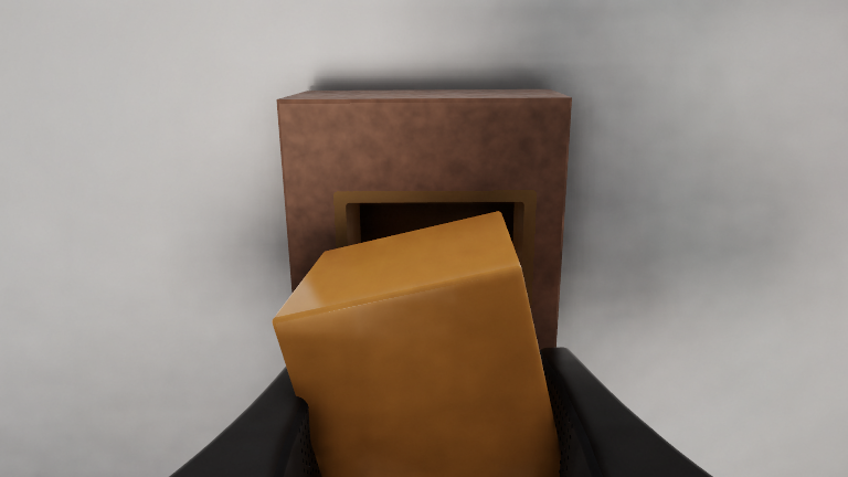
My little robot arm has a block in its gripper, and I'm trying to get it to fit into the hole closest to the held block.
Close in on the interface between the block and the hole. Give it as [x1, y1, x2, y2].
[290, 157, 610, 477]
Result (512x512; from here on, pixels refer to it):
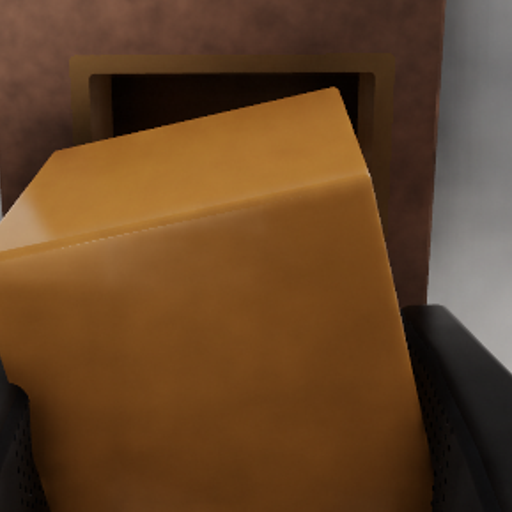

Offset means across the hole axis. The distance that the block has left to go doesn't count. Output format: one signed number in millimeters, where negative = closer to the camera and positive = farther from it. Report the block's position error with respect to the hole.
3.3

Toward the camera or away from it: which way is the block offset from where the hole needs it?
Away

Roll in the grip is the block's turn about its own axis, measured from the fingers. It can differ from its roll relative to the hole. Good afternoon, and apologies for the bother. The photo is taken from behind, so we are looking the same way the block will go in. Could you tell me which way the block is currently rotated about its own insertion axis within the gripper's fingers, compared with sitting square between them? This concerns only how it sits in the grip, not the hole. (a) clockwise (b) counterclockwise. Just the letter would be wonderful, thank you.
b

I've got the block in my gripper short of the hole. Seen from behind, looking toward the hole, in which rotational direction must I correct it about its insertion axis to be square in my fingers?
Clockwise

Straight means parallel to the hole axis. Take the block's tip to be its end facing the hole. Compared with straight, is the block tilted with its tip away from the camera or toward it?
It's tilted with its tip away from the camera.

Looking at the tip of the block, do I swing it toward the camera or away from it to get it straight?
Toward

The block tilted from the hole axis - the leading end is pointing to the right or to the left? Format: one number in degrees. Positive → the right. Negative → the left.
0

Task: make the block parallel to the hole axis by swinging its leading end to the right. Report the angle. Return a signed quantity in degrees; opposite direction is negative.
0

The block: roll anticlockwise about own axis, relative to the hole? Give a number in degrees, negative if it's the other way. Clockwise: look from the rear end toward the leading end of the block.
13

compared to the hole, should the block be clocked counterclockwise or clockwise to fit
clockwise
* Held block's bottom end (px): (226, 252)
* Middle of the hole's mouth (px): (231, 205)
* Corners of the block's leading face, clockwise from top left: (50, 148), (337, 85), (394, 352), (125, 403)
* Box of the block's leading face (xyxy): [50, 85, 394, 403]
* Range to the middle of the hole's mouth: 14.4 cm
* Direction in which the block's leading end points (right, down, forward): [0.05, -0.25, 0.97]
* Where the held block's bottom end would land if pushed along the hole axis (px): (227, 226)
